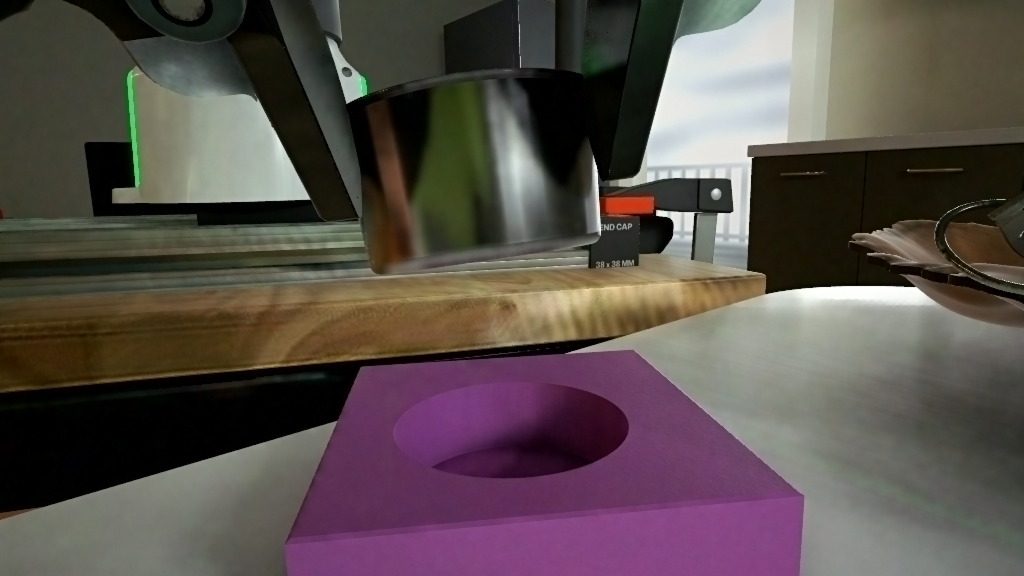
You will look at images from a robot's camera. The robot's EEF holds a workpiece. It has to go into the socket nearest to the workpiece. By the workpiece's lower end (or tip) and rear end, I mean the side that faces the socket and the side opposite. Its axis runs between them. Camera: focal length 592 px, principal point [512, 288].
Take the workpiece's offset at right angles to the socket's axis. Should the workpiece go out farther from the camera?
Yes

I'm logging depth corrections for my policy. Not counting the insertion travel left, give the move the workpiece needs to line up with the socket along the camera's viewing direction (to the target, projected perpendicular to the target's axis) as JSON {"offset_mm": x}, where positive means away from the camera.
{"offset_mm": 2}

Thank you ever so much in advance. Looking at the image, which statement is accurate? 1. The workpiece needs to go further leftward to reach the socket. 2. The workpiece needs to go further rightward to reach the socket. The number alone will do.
2

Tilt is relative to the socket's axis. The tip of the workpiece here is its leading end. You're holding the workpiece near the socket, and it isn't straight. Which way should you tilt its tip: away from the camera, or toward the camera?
away

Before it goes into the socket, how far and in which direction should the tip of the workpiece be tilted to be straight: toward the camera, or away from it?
6° away from the camera

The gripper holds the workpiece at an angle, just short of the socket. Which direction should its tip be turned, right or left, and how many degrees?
Left, 6 degrees
